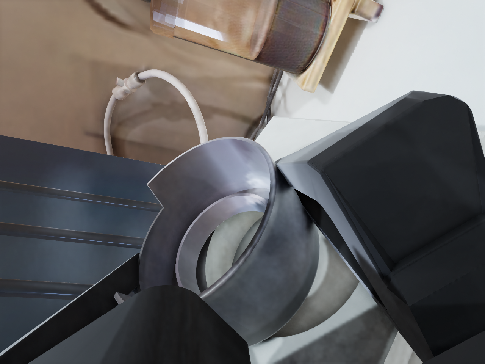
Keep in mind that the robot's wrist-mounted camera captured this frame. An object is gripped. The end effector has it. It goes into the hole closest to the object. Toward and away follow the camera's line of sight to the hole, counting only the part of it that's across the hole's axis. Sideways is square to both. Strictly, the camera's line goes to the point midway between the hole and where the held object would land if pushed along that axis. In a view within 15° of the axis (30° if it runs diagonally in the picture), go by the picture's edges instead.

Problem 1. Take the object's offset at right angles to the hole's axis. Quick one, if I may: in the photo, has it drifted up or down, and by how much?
Down, 15.5 mm
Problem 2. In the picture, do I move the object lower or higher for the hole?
Move it higher in the picture.
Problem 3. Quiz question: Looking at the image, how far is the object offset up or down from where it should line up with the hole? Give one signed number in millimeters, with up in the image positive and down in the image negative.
-15.5 mm
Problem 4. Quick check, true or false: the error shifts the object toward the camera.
False
